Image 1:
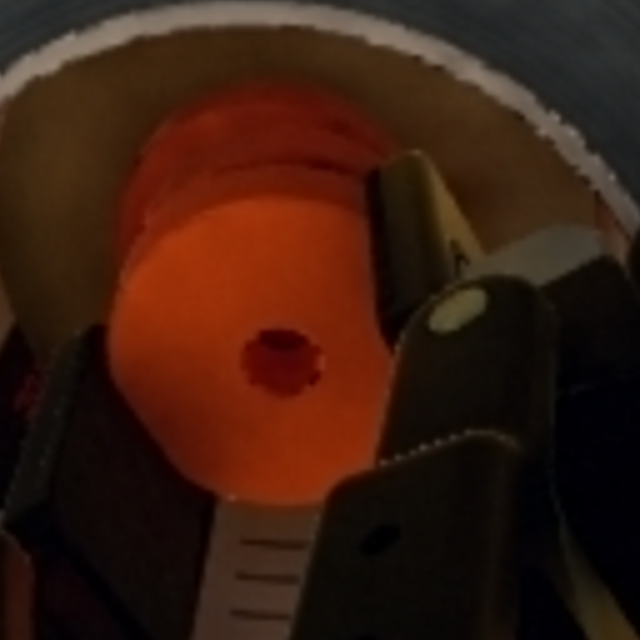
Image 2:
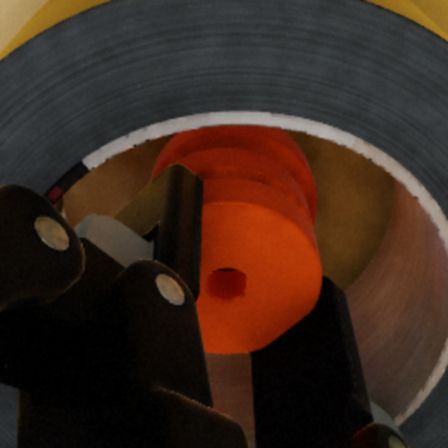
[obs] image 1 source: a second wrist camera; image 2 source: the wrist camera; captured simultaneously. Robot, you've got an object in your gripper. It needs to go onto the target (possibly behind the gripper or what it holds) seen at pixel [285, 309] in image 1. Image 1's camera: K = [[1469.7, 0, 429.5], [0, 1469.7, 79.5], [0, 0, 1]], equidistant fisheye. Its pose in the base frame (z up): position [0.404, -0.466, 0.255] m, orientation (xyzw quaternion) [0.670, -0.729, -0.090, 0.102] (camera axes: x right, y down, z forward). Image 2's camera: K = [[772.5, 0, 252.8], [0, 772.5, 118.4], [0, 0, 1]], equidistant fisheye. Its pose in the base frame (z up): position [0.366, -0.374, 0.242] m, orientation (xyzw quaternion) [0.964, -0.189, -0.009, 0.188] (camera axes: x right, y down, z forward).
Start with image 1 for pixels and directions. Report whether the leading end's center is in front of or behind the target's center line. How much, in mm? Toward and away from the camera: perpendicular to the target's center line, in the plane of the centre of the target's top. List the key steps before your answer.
Image 1: leading end at x=283, y=318, target at x=285, y=309
Image 2: leading end at x=226, y=254, target at x=225, y=248
Let g be the gap along the axis, d the offset away from image 1's camera, and s the offset to the right in image 1
s ≈ 0.0 mm
In image 1 it looks 1.0 mm out along the axis: 0.42 g + 0.91 d = 1.0
In image 2 it looks 1.3 mm out along the axis: 0.52 g + 0.09 d + 0.85 s = 1.3
Solving: g = 2.5 mm, d = -0.1 mm
So: In front, 0.1 mm

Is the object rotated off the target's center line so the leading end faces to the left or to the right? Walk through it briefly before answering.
Leading end at x=283, y=318
10 mm back along its center line: x=282, y=362
If it were straight, that would be at x=276, y=359
The difference has a component of 5.6 px to the right
At about 9.86 px/mm, that's 5.6 / 9.86 = 0.6 mm
Its back end leans asin(0.6 / 10) = 3° that way, so its leading end points to the left
So: Left
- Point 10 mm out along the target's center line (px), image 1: x=278, y=349
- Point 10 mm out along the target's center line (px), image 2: x=226, y=275
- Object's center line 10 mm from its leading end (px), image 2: x=226, y=285
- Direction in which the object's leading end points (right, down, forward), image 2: [-0.04, -0.42, 0.91]
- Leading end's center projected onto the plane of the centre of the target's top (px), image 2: x=226, y=248
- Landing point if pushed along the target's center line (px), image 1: x=284, y=308
